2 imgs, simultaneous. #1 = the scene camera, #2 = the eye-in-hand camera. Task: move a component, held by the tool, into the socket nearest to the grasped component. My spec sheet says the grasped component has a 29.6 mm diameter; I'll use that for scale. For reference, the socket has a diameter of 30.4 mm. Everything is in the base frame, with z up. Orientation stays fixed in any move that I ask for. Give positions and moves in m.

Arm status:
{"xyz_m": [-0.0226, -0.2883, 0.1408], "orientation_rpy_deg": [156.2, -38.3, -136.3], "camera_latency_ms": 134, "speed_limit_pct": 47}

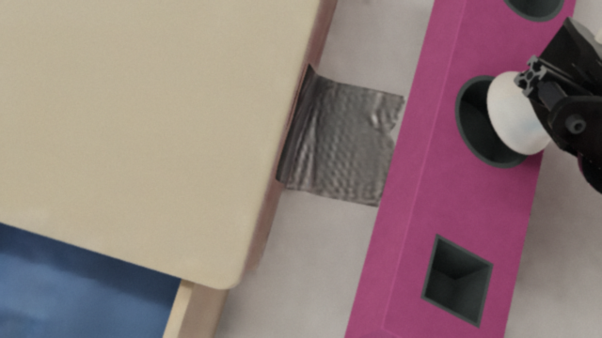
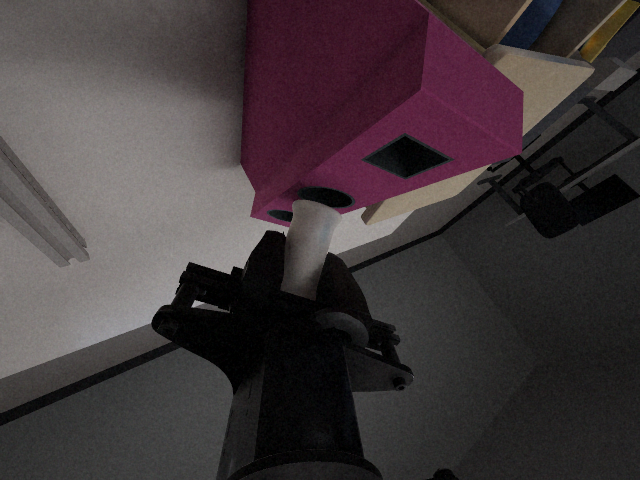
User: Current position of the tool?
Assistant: [-0.0226, -0.2883, 0.1408]
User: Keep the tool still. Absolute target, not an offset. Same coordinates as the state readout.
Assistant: [-0.0226, -0.2883, 0.1408]
